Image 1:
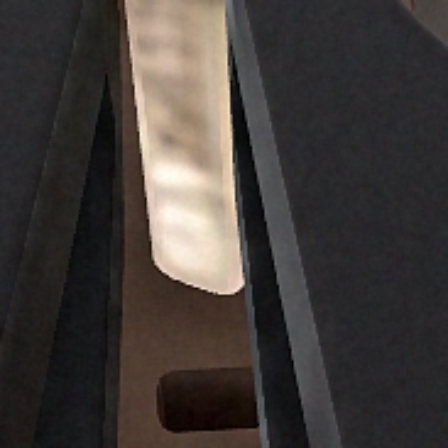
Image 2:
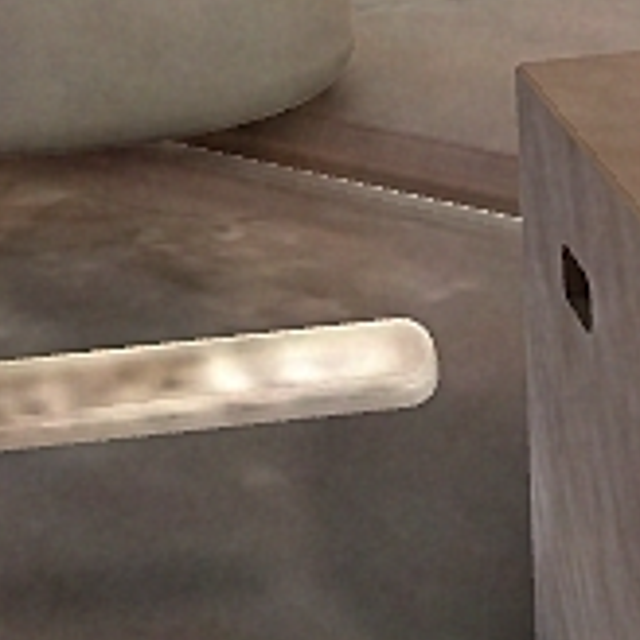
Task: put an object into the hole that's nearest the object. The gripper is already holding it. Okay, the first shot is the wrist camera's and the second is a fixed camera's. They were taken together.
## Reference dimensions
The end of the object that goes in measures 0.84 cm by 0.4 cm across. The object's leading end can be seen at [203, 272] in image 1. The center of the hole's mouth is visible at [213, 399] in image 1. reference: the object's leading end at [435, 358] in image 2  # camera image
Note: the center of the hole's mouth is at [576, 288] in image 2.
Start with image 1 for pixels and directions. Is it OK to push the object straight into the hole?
Not yet. Turn the object 23 degrees anticlockwise, as seen from its back end. Shift the object 5.5 mm nearer to the camera. Then slide it straight in.
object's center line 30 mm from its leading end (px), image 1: [189, 80]
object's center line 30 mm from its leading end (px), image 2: [107, 394]
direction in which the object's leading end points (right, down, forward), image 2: [0.99, -0.11, 0.00]
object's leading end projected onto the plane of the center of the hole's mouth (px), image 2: [578, 343]
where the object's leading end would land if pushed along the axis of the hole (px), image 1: [208, 340]
